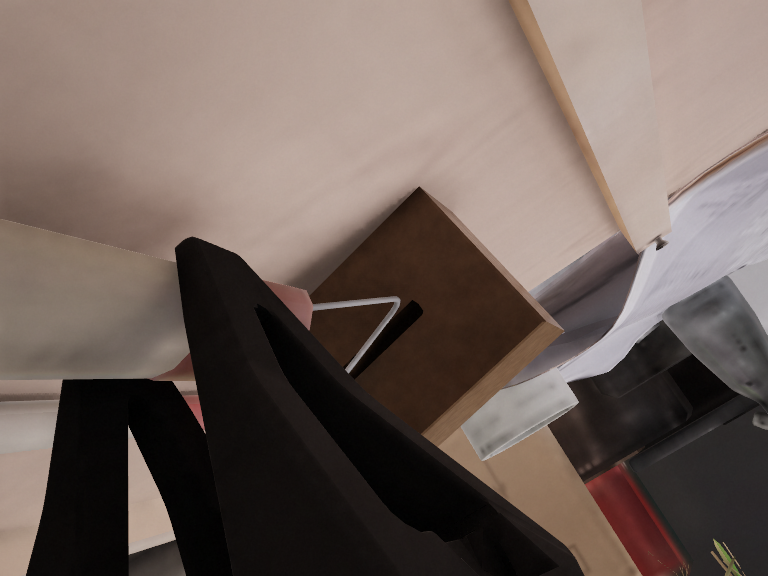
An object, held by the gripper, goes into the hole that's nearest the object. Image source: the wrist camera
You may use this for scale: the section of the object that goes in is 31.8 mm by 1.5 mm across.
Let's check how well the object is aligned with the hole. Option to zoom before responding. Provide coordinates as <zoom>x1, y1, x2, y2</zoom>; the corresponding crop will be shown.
<zoom>280, 270, 470, 460</zoom>
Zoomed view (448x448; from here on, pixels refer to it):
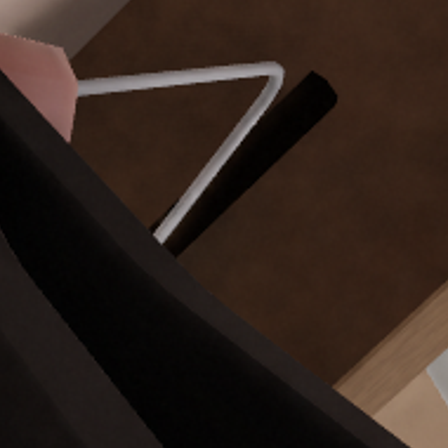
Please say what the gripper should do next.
Turn the object 8° clockwise, as seen from its rear end. Then slide it straight in.
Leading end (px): [209, 176]
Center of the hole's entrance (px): [220, 186]
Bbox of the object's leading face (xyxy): [133, 77, 286, 273]
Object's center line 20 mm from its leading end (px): [137, 168]
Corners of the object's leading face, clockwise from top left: [276, 77], [286, 85], [142, 273], [133, 265]
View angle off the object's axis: 22°
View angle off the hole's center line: 21°
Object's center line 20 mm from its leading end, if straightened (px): [140, 166]
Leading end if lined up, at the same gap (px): [213, 185]
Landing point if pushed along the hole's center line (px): [216, 177]
